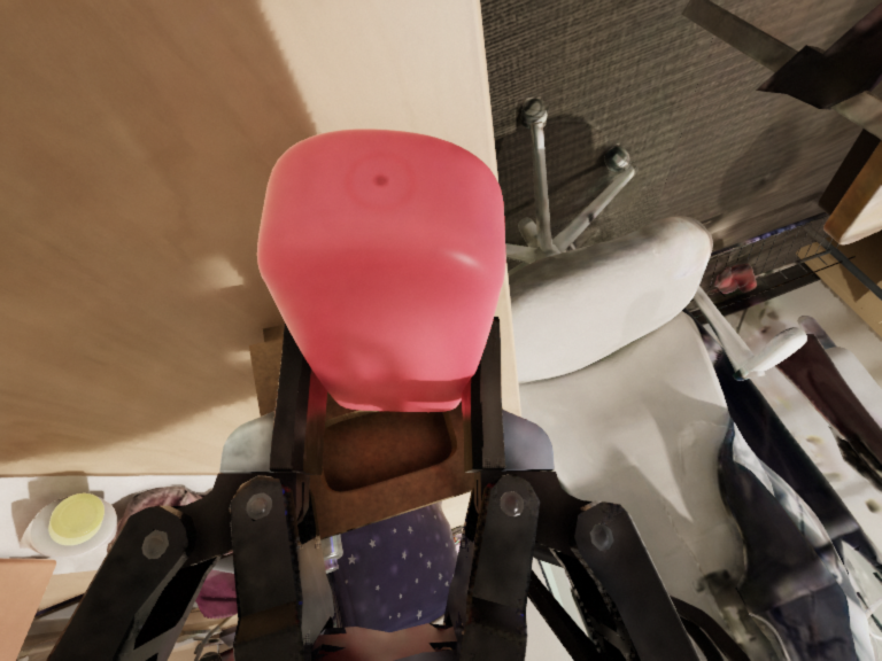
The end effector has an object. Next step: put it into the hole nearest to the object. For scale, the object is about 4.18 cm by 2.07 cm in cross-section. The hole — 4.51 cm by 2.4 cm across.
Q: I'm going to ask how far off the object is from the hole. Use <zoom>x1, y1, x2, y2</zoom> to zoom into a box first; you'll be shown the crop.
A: <zoom>110, 0, 610, 500</zoom>
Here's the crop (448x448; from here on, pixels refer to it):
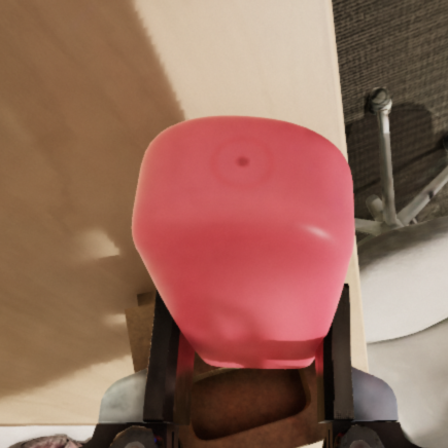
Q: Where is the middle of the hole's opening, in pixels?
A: (247, 394)
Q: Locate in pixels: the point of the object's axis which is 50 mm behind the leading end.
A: (255, 299)
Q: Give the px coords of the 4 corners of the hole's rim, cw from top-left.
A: (179, 379), (297, 347), (315, 409), (192, 446)
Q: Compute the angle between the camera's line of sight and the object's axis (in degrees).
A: 12 degrees
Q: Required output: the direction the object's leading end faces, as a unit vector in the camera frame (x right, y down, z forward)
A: [-0.07, 0.33, 0.94]
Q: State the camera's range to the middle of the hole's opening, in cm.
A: 14.8 cm
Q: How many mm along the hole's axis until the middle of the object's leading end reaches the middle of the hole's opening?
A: Can't tell exactly from nearly end-on: probably 0 to 11 mm. A side view would help.
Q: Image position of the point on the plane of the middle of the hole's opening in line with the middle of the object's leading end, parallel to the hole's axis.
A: (258, 342)
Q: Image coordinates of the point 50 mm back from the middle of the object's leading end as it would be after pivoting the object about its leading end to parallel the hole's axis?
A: (266, 295)
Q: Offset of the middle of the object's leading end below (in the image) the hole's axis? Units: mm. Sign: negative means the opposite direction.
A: -19.5
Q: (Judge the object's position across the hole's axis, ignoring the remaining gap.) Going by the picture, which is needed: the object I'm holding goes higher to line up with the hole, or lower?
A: lower
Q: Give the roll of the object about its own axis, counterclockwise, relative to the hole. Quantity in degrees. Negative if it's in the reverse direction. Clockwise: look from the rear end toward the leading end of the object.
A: -17
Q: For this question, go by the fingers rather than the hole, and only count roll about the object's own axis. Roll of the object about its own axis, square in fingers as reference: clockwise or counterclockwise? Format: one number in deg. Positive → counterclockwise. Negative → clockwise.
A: -1
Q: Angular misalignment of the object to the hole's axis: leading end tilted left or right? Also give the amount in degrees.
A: right, 3 degrees
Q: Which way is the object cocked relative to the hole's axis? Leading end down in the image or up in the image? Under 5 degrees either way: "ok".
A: ok
